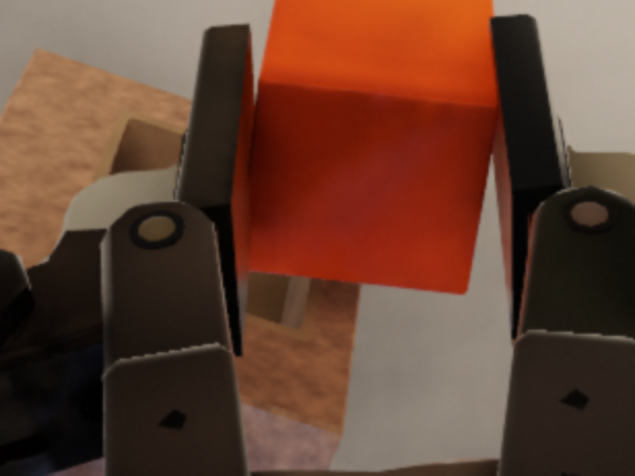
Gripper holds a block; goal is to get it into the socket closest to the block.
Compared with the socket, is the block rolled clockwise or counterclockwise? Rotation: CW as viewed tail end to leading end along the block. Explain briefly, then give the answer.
Across its leading end, its midline runs from [249, 198] to [465, 223]
Matched to the socket, that would run from [250, 195] to [465, 226]
So it's rolled about 2° counterclockwise
So: counterclockwise

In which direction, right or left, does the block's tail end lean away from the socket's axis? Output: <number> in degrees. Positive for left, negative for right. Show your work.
Leading end at [357, 211]
20 mm back along its center line: [375, 86]
If it were straight, that would be at [407, 93]
The difference has a component of 32.1 px left
At about 7.51 px/mm, that's 32.1 / 7.51 = 4.3 mm
Its tail end leans asin(4.3 / 20) = 12° that way, so its leading end points right
So: +12

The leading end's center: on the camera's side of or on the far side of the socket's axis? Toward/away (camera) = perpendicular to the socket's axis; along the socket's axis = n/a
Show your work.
Leading end at [357, 211], socket at [209, 217]
Gap along the axis ≈ 14.3 mm
Pushed straight in, it lands at [324, 290]
Its miss has a component of 23.4 px towards the camera
Scale that way ≈ 4.69 px/mm
Offset = 23.4 / 4.69 = 5.0 mm
So: camera's side

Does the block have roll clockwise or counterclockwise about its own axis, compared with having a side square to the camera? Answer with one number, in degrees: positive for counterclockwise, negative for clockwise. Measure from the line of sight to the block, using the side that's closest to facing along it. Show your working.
Across its leading end, its midline runs from [249, 198] to [465, 223]
Square to the camera, that would run from [250, 195] to [465, 226]
So it's rolled about 2° counterclockwise
So: +2

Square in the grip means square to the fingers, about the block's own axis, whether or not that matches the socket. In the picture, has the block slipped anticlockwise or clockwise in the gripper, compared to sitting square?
clockwise

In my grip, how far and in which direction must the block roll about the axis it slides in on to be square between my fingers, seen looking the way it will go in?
3° counterclockwise
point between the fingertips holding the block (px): [371, 84]
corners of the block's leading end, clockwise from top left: [261, 133], [463, 157], [467, 299], [235, 272]
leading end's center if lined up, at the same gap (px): [240, 138]
